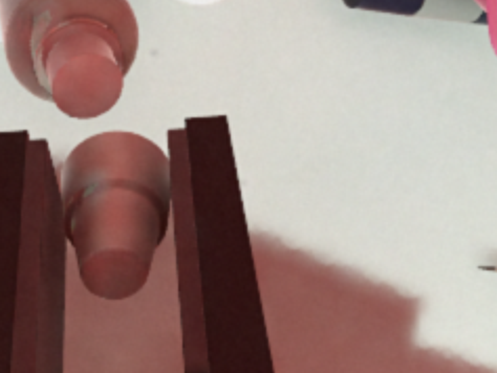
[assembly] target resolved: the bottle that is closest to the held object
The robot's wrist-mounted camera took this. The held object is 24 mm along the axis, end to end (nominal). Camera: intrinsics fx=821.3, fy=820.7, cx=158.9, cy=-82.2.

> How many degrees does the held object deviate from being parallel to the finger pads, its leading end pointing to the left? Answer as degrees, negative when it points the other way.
0

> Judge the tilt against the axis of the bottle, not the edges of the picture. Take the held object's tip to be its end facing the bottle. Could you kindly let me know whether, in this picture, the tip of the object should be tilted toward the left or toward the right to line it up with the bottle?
The tip should be tilted toward the left.

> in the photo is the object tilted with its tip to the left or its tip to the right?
right

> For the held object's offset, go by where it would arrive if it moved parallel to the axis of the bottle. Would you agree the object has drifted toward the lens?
No

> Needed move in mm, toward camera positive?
7 mm

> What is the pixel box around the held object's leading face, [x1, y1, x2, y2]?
[61, 128, 172, 223]

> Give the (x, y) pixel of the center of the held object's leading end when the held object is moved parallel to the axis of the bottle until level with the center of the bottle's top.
(97, 116)

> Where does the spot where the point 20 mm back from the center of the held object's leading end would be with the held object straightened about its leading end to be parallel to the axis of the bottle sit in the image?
(141, 252)

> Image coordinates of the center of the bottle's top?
(87, 87)

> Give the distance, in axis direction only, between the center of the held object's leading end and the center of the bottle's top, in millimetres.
21 mm

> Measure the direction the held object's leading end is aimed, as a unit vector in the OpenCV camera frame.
[-0.03, -0.31, 0.95]

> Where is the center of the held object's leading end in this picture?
(117, 177)

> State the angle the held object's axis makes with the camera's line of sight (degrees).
36°

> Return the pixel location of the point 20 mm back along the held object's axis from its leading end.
(114, 256)
